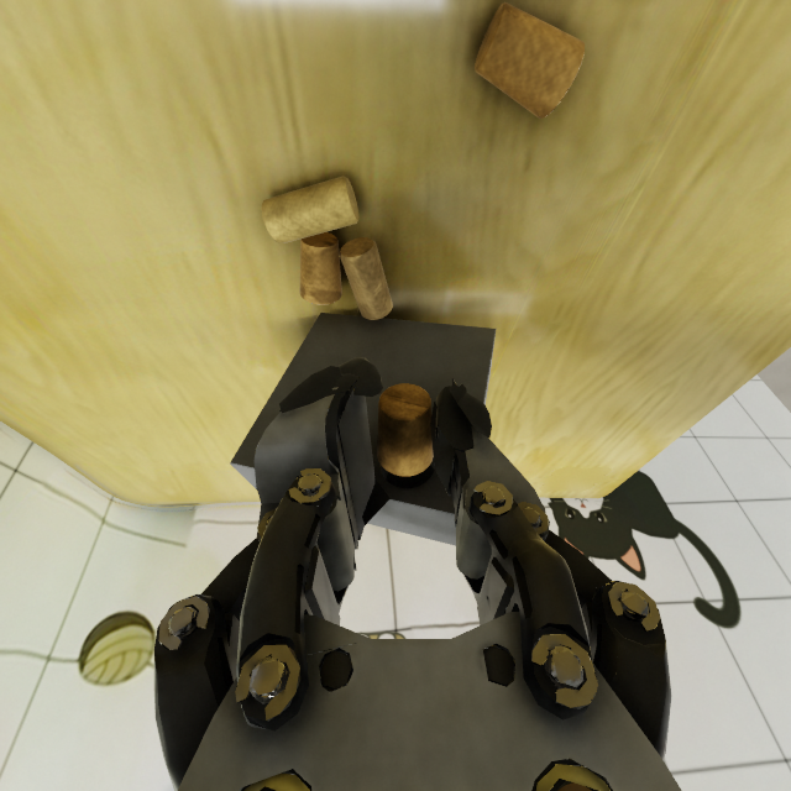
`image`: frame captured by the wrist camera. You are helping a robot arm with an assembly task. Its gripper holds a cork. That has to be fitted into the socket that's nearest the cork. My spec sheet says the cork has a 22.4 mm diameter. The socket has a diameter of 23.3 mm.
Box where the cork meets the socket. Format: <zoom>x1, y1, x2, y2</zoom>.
<zoom>330, 370, 480, 520</zoom>
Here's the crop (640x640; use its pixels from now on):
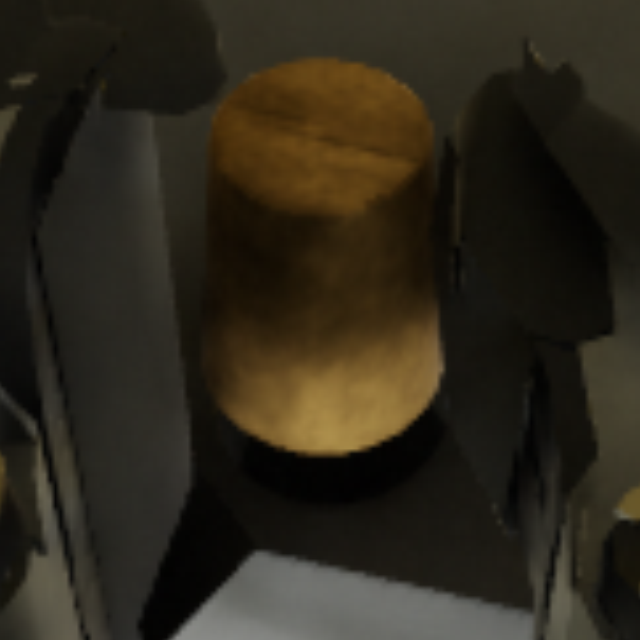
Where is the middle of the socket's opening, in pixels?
[332, 392]
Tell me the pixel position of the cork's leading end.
[322, 353]
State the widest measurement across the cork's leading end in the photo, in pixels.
242 px
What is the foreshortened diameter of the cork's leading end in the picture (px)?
198 px
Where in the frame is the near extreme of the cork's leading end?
[344, 457]
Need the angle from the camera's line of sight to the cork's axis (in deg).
35.3°
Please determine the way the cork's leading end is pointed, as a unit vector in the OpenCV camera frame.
[0.02, 0.70, 0.71]
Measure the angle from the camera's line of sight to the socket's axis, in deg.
27.9°
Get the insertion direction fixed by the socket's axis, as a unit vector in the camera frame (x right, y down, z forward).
[0.12, 0.61, 0.78]
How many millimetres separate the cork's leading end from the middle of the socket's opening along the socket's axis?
7.9 mm
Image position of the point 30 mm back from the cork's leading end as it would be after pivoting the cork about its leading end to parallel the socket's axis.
[284, 167]
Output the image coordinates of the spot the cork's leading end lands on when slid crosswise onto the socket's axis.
[324, 353]
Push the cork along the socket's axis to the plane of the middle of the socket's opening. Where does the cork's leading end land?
[330, 392]
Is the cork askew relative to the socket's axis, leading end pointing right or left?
left
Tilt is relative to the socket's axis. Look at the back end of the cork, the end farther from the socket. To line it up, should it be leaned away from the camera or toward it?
Toward it
